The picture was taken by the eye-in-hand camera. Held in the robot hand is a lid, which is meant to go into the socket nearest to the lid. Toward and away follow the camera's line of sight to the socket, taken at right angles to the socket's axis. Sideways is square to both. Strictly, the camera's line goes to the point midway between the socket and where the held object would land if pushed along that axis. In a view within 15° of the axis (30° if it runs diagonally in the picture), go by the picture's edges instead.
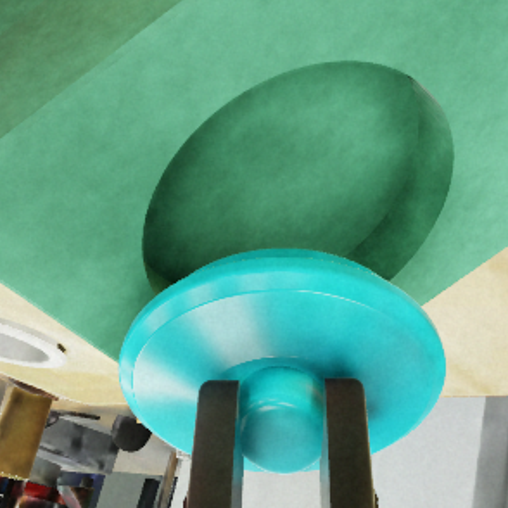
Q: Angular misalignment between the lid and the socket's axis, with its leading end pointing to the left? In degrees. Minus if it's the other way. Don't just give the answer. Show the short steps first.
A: Leading end at [284, 342]
20 mm back along its center line: [282, 432]
If it were straight, that would be at [330, 424]
The difference has a component of 44.0 px to the left
At about 5.96 px/mm, that's 44.0 / 5.96 = 7.4 mm
Its rear end leans asin(7.4 / 20) = 22° that way, so its leading end points to the right
Final answer: -22

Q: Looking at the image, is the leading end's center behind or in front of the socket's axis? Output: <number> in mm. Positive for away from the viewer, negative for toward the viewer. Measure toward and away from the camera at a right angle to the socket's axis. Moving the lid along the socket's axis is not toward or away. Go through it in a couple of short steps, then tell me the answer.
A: Leading end at [284, 342], socket at [307, 219]
Gap along the axis ≈ 10.1 mm
Pushed straight in, it lands at [264, 306]
Its miss has a component of 51.0 px away from the viewer
Scale that way ≈ 3.67 px/mm
Offset = 51.0 / 3.67 = 13.9 mm
Final answer: 13.9

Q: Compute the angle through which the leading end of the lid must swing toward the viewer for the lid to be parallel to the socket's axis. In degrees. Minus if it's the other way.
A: 10

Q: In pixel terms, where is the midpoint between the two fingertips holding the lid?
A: [281, 414]

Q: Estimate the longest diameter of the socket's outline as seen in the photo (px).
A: 342 px

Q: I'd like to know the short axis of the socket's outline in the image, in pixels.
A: 240 px

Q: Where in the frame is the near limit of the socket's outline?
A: [239, 91]

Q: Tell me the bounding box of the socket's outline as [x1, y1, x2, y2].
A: [143, 61, 453, 340]

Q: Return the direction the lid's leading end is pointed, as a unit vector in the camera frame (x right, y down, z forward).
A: [-0.01, -0.74, 0.68]
